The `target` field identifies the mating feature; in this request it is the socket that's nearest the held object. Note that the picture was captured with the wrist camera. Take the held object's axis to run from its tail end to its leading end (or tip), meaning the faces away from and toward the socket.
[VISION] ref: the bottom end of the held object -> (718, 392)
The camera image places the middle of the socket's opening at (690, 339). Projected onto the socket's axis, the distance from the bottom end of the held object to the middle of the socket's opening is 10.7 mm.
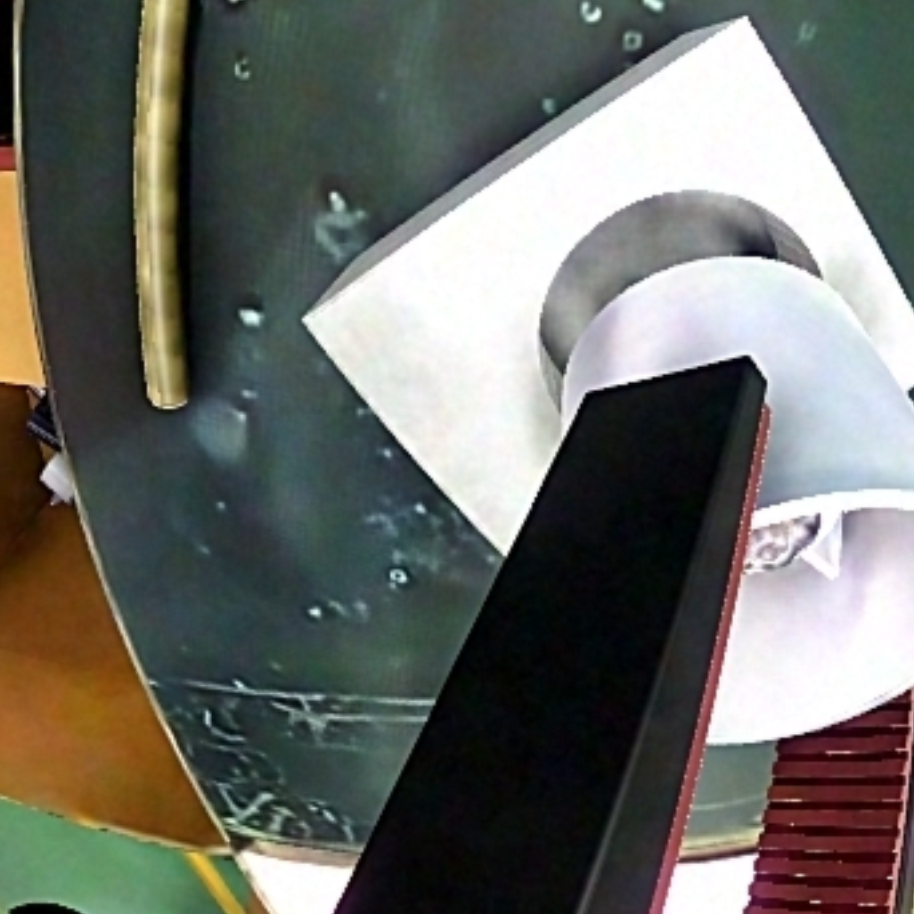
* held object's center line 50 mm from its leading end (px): (788, 616)
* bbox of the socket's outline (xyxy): [538, 190, 829, 471]
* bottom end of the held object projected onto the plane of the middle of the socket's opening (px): (704, 370)
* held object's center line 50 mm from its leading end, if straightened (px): (822, 545)
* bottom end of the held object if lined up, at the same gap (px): (703, 358)
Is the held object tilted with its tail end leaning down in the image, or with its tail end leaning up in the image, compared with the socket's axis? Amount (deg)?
down, 14°
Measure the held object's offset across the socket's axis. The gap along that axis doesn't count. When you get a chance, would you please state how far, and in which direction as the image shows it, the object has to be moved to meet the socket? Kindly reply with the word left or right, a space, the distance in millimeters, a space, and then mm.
left 2.8 mm
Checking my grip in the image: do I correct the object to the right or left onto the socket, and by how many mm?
Left, 2.8 mm
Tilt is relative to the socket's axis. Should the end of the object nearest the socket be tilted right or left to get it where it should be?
left
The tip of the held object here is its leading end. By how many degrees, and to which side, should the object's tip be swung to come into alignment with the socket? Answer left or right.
3 degrees, left
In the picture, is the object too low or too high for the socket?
It's too low in the picture.
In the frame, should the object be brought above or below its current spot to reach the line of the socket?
Above
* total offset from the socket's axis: 7.3 mm
